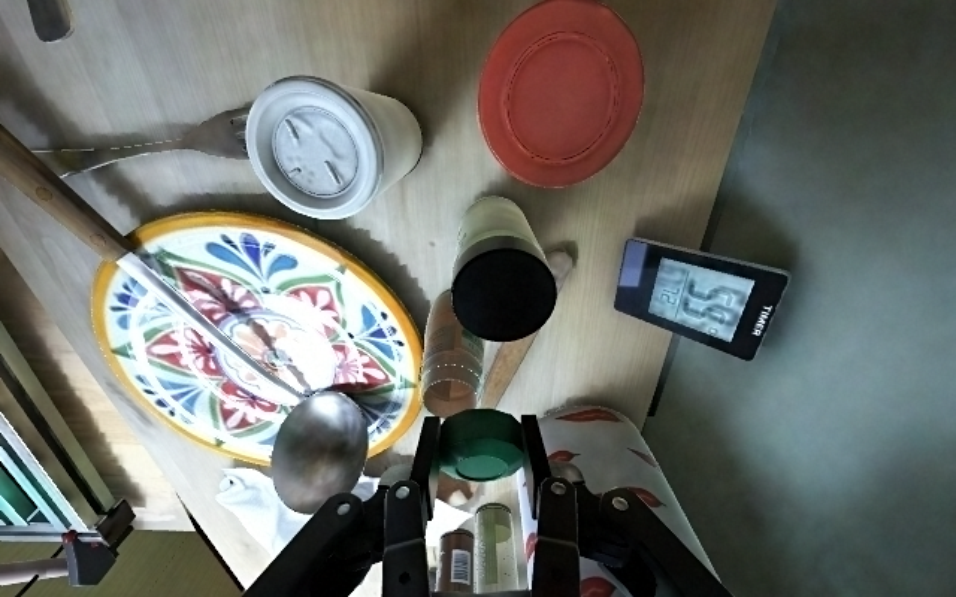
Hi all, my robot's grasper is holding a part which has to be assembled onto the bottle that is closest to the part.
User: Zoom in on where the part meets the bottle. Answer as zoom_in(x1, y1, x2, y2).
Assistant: zoom_in(360, 300, 590, 530)
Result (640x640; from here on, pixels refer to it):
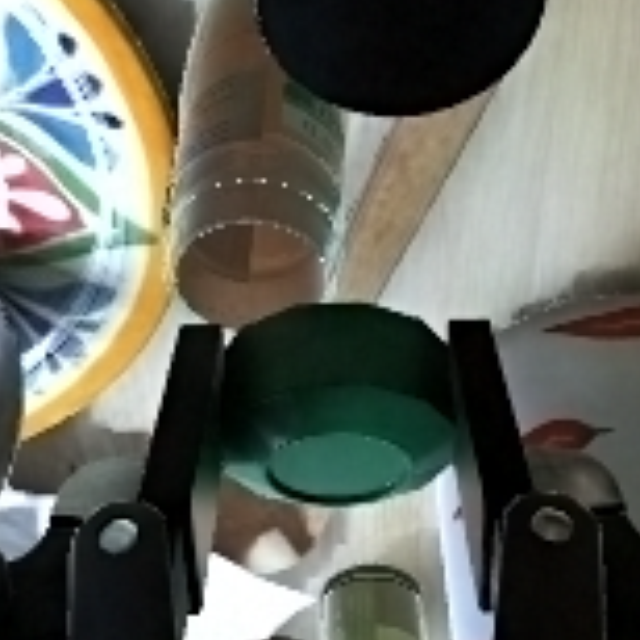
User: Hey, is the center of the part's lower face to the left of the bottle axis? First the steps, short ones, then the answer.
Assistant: Leading end at (335, 369), bottle at (250, 282)
Gap along the axis ≈ 26.3 mm
Pushed straight on, it lands at (333, 260)
Its miss has a component of 81.5 px right
Scale that way ≈ 5.0 px/mm
Offset = 81.5 / 5.0 = 16.3 mm
Answer: no
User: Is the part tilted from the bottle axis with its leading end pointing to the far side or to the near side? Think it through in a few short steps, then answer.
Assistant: If it were straight, the part would be seen about 50° from end-on
It's seen about 59° from end-on
Its back end leans 59 - 50 = 9° to the far side, so its leading end points to the near side
Answer: near side
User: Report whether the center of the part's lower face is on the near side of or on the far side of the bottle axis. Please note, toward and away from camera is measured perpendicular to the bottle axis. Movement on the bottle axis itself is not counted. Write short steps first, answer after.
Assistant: Leading end at (335, 369), bottle at (250, 282)
Gap along the axis ≈ 26.3 mm
Pushed straight on, it lands at (333, 260)
Its miss has a component of 24.8 px to the near side
Scale that way ≈ 3.71 px/mm
Offset = 24.8 / 3.71 = 6.7 mm
Answer: near side
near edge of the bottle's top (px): (251, 215)
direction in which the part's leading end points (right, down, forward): [-0.02, -0.61, 0.79]
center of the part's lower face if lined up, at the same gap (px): (241, 393)
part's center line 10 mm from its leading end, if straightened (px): (335, 419)
